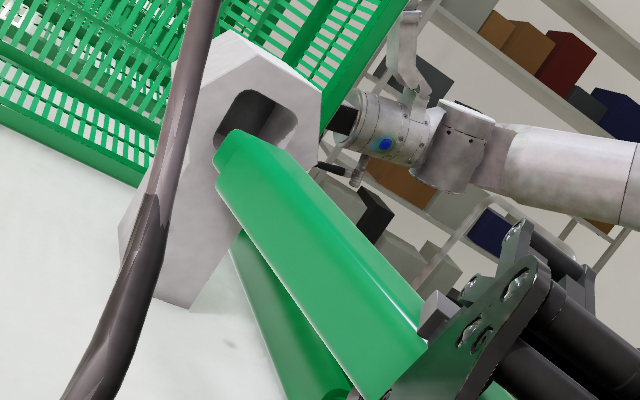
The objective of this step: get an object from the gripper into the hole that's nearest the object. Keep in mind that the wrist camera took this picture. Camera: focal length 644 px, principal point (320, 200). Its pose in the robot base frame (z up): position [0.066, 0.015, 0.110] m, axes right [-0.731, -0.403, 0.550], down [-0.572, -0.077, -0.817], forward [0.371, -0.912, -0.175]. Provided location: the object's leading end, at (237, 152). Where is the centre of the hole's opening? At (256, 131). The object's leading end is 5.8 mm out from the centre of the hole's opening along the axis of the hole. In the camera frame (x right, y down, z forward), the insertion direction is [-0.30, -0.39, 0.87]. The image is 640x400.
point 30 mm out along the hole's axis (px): (276, 159)
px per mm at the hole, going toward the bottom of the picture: 2.6
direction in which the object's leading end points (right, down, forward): [-0.49, -0.55, 0.68]
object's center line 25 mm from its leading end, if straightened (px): (252, 177)
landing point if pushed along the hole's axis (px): (234, 146)
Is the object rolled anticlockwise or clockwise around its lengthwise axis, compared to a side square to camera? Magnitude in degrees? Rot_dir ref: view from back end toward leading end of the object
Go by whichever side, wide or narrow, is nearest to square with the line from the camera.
22 degrees anticlockwise
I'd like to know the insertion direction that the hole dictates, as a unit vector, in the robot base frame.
[0.77, -0.64, 0.00]
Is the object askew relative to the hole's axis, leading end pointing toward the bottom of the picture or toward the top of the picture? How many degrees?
13 degrees up
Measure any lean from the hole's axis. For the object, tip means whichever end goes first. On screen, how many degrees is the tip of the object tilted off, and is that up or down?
13°, up
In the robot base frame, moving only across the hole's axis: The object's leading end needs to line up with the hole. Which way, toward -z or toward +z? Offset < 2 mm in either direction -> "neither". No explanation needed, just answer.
+z
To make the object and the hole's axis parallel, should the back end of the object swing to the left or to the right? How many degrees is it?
12 degrees left
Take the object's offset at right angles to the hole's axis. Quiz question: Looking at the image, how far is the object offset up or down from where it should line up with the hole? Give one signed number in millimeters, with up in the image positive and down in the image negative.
-5 mm
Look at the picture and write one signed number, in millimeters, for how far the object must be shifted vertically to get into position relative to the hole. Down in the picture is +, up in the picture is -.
-5 mm
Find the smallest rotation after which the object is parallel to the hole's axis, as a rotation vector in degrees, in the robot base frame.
[2, 3, -17]
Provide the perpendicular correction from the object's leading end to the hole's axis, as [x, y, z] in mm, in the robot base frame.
[-2.5, -3.0, 8.7]
